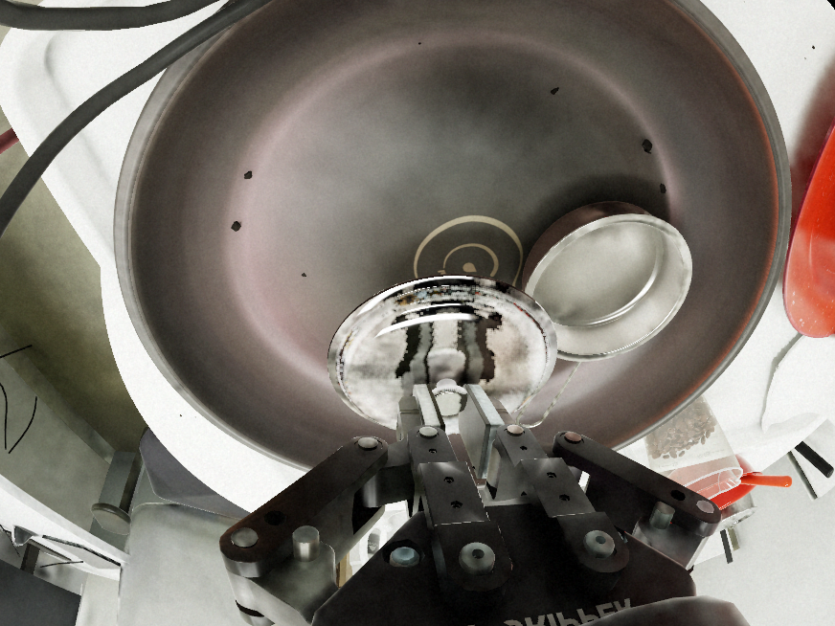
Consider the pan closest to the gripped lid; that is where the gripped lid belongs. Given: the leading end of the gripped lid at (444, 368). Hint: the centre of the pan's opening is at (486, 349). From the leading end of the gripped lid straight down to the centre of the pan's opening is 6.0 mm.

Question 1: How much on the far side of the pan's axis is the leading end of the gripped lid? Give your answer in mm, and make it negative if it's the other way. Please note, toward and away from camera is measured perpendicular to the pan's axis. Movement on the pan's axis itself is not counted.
0.3

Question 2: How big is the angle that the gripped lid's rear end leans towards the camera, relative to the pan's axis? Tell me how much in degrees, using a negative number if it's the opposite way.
2.1

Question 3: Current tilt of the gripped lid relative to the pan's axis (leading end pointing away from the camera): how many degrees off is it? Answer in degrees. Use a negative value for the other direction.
2.1
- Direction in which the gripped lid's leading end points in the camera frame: [0.05, -0.75, 0.66]
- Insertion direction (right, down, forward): [0.05, -0.77, 0.63]
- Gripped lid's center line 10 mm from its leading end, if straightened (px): (446, 388)
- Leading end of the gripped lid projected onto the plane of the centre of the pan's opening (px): (443, 357)
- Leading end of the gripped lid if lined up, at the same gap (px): (489, 360)
